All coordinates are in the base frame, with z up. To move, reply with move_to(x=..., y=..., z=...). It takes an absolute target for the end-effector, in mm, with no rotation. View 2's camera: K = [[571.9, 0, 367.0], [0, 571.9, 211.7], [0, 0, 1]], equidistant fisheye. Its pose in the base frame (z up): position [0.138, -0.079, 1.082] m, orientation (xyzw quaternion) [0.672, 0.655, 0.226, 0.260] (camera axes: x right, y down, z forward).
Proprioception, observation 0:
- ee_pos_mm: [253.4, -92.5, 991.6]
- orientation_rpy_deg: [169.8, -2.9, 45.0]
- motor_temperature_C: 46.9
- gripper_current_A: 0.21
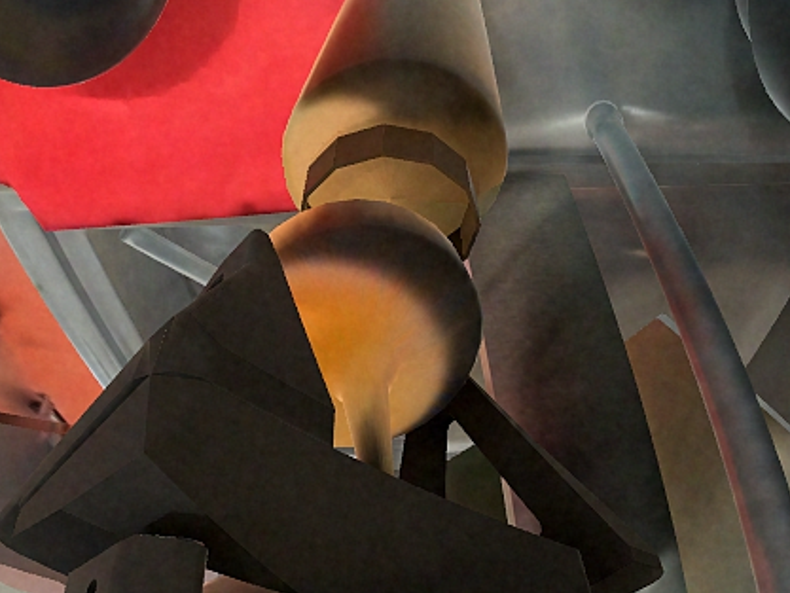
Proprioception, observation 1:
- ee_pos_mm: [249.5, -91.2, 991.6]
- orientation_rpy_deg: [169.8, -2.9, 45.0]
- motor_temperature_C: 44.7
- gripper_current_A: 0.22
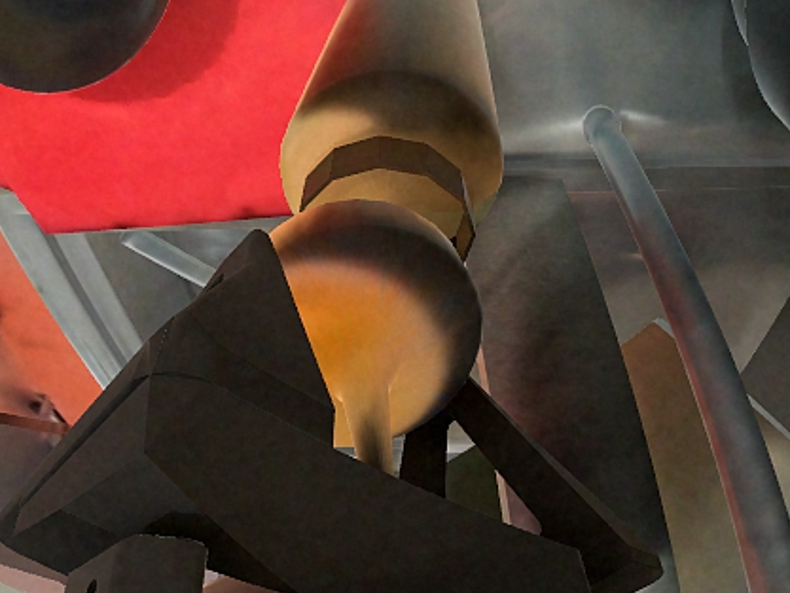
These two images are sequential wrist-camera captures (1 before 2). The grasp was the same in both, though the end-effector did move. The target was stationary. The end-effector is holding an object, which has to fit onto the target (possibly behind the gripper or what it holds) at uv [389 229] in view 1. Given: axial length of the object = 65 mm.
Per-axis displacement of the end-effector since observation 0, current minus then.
[-3.9, 1.3, 0.0]
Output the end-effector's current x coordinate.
249.5 mm
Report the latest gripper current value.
0.22 A
